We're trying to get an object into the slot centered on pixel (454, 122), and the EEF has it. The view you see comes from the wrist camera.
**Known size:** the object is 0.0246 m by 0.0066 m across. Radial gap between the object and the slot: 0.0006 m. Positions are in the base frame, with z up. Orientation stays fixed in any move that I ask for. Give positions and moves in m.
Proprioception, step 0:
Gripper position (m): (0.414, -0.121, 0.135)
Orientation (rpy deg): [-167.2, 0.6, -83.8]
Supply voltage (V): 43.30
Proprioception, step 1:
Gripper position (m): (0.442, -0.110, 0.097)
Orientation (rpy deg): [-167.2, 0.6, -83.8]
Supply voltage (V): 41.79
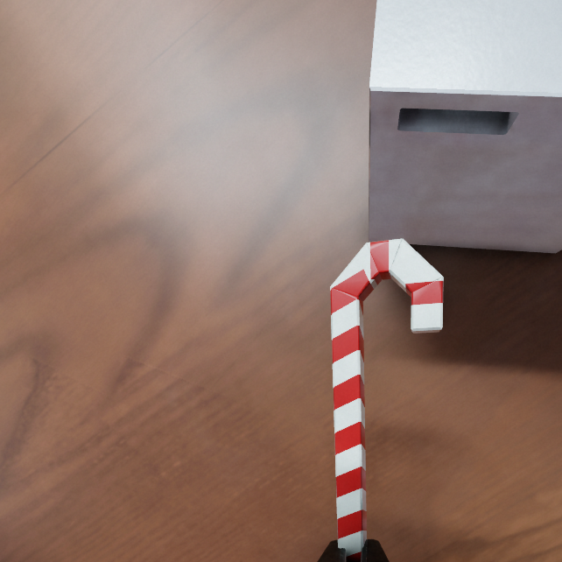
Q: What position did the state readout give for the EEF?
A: (0.442, -0.110, 0.097)
